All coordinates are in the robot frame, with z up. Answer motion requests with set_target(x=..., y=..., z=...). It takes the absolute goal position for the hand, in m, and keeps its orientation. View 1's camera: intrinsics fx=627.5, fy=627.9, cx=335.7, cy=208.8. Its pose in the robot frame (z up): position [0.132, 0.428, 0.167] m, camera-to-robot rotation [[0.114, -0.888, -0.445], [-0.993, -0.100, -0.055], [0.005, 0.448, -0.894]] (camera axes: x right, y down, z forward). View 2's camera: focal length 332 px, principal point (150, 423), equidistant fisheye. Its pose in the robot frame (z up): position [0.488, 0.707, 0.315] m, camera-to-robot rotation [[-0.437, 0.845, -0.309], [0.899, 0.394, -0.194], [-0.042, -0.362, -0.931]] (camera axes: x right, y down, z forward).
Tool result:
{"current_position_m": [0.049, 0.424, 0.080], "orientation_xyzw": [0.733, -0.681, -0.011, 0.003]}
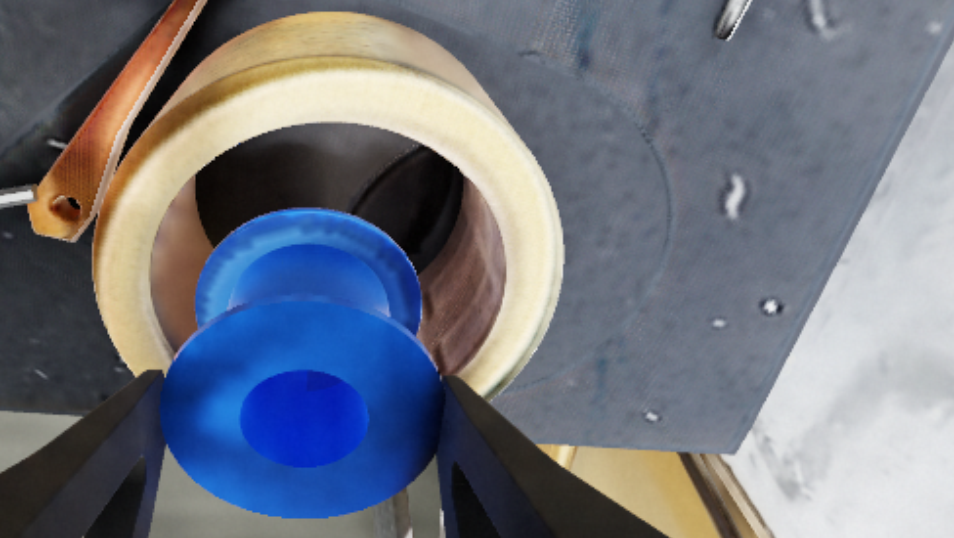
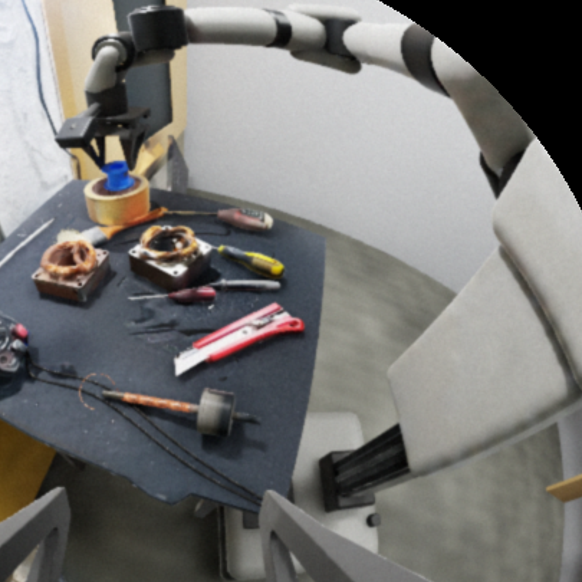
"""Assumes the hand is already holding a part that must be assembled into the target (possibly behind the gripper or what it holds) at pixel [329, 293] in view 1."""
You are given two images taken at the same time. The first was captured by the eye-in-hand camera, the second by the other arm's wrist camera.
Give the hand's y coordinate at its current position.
0.424 m

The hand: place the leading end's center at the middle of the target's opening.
set_target(x=0.053, y=0.420, z=0.079)

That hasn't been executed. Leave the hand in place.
set_target(x=0.049, y=0.424, z=0.080)
